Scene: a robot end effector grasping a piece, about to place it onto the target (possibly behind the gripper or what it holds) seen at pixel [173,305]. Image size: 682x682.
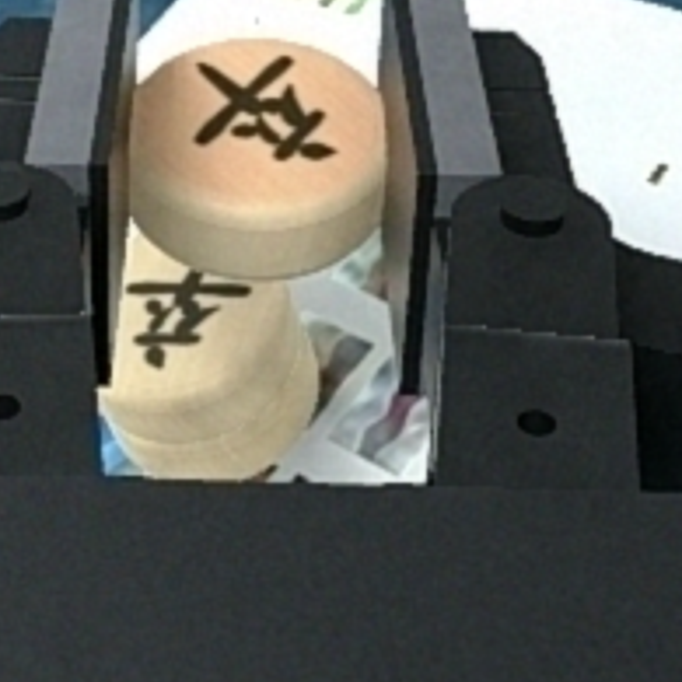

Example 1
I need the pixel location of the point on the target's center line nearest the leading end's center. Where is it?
[91, 123]
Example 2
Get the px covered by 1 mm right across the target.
9.0
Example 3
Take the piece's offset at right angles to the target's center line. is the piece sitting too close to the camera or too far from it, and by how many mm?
too close to the camera, 16.9 mm
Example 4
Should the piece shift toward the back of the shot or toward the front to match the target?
Toward the back
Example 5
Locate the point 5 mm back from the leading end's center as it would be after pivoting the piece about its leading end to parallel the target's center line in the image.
[242, 160]
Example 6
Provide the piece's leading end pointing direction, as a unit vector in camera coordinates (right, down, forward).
[-0.01, 0.75, 0.66]
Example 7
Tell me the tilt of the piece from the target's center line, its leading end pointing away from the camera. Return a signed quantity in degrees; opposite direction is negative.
-2
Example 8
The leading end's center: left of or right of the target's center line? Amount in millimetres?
right, 12.1 mm
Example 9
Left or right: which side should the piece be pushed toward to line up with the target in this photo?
left
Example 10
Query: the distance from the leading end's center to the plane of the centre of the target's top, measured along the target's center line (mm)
31.8 mm
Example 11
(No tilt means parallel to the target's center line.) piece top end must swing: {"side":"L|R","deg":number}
{"side":"L","deg":16}
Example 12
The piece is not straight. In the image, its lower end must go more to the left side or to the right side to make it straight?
right
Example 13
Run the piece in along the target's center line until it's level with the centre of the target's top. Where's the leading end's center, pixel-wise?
[324, 377]
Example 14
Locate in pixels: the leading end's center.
[254, 193]
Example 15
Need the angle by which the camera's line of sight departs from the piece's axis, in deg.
46°
